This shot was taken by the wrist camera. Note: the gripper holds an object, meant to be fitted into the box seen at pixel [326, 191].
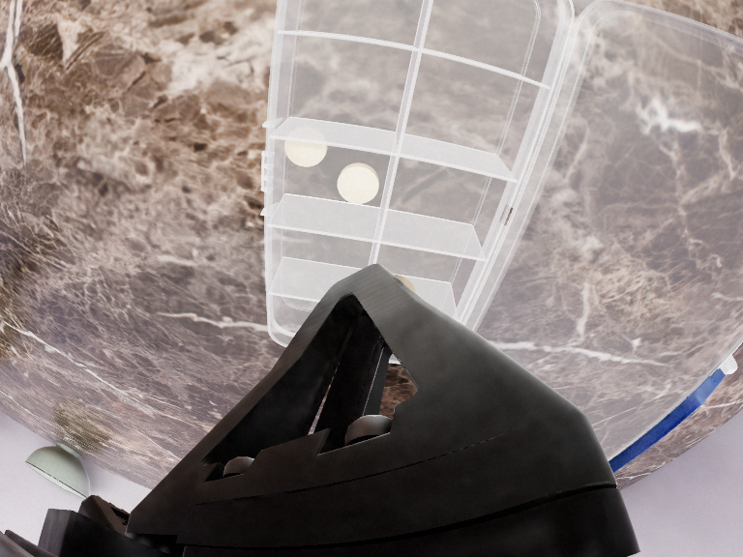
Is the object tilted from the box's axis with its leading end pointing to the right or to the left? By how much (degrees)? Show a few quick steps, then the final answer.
Leading end at (395, 285)
10 mm back along its center line: (387, 313)
If it were straight, that would be at (395, 311)
The difference has a component of 7.2 px to the left
At about 3.89 px/mm, that's 7.2 / 3.89 = 1.9 mm
Its tail end leans asin(1.9 / 10) = 11° that way, so its leading end points to the right
=> 11° right
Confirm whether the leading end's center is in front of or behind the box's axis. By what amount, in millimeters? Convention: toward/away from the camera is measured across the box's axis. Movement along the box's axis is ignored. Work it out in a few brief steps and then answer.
Leading end at (395, 285), box at (326, 191)
Gap along the axis ≈ 4.9 mm
Pushed straight in, it lands at (394, 274)
Its miss has a component of 75.3 px away from the viewer
Scale that way ≈ 3.17 px/mm
Offset = 75.3 / 3.17 = 23.8 mm
=> 23.8 mm behind
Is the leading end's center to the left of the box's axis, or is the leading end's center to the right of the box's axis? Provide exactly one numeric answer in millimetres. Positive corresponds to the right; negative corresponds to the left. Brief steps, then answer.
Leading end at (395, 285), box at (326, 191)
Gap along the axis ≈ 4.9 mm
Pushed straight in, it lands at (394, 274)
Its miss has a component of 77.2 px to the right
Scale that way ≈ 3.78 px/mm
Offset = 77.2 / 3.78 = 20.4 mm
=> +20.4
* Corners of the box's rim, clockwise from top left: (269, 138), (395, 156), (377, 241), (267, 224)
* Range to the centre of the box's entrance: 9.1 cm
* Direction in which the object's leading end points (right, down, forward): [0.24, -0.69, 0.68]
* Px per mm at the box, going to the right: 4.0
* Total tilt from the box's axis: 13°
